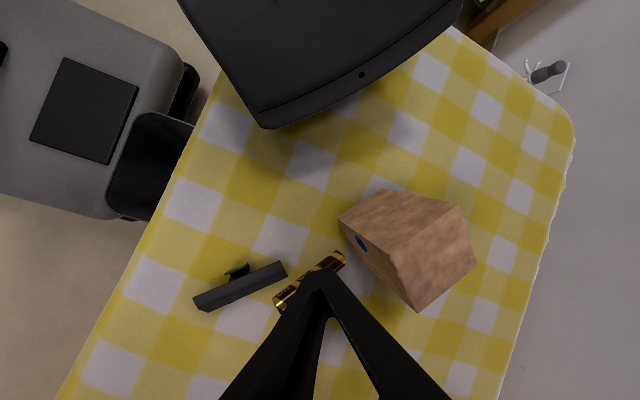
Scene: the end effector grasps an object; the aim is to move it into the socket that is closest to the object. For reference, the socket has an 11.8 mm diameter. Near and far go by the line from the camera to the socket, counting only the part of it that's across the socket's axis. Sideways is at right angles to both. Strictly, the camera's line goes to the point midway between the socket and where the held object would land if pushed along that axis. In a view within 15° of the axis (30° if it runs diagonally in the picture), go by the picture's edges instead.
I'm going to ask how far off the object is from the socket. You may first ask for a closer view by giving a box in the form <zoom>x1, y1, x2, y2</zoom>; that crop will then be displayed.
<zoom>300, 210, 400, 310</zoom>
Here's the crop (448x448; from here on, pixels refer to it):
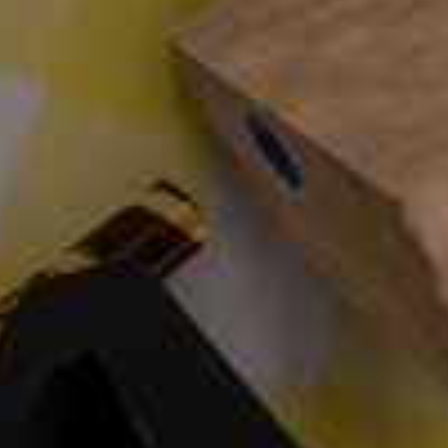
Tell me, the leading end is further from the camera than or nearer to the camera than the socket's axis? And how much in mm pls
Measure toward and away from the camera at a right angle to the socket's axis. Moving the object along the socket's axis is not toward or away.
Unclear from this view: somewhere between 2 mm nearer and 10 mm further. A closer look or another angle would help.
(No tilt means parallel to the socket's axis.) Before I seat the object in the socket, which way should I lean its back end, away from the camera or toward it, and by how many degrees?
Away from the camera, by 12 degrees.
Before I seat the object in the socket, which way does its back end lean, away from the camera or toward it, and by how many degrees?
Toward the camera, by 12 degrees.
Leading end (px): (192, 204)
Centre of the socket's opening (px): (272, 150)
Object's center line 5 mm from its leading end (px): (163, 227)
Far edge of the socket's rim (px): (265, 155)
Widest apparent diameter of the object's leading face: 79 px
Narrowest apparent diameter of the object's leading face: 23 px
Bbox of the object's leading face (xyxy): [168, 172, 218, 237]
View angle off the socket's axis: 78°
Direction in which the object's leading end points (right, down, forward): [0.79, -0.49, 0.36]
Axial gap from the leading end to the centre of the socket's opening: 13 mm
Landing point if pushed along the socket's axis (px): (270, 150)
